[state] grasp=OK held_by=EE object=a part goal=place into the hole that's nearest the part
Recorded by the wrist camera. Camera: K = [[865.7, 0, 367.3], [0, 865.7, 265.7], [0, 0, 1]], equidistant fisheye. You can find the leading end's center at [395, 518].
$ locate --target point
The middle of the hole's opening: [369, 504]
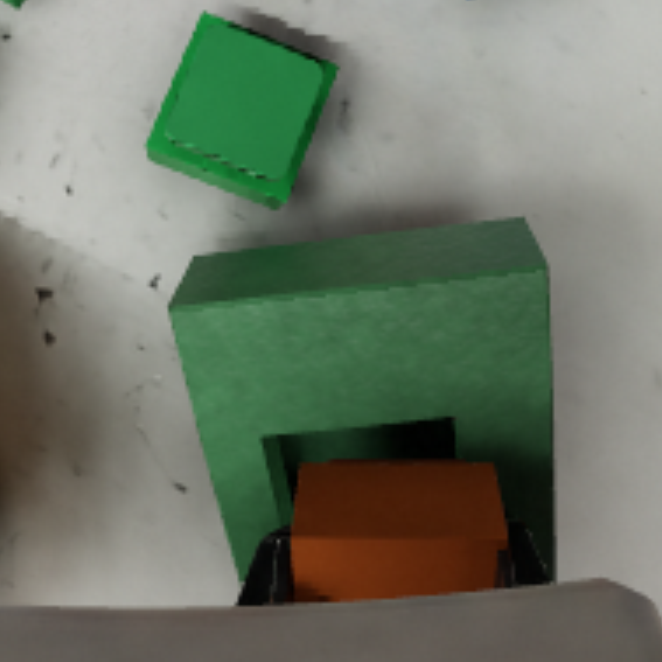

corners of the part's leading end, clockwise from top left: [317, 457], [475, 457], [465, 571], [322, 571]
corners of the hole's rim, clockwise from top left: [260, 436], [456, 416], [469, 563], [293, 579]
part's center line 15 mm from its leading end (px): [396, 575]
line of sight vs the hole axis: 38°
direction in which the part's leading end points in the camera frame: [0.01, -0.39, 0.92]
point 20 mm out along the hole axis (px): [369, 579]
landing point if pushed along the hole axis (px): [394, 505]

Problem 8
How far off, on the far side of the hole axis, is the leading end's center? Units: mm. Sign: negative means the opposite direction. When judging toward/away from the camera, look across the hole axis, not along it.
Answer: 0.4

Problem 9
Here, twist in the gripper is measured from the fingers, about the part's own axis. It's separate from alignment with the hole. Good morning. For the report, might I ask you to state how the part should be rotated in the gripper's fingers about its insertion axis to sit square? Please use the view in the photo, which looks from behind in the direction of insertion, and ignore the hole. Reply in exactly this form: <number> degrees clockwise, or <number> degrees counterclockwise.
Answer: 5 degrees counterclockwise

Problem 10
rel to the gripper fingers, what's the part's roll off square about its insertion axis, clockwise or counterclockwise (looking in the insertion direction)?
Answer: clockwise

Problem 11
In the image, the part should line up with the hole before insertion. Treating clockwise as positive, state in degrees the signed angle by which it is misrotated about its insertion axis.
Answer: +7°

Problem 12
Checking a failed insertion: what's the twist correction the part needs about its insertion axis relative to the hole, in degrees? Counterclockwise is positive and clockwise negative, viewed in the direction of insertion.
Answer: 7°

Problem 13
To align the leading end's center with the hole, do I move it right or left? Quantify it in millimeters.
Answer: 4.5 mm left

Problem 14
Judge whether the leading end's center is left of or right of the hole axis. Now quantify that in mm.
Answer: 4.5 mm right

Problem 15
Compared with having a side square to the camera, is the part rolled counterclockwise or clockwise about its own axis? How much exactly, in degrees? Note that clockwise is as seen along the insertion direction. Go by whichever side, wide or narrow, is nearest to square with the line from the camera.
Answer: 2° clockwise

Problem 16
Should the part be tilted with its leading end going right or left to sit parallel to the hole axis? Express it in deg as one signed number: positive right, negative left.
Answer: -1
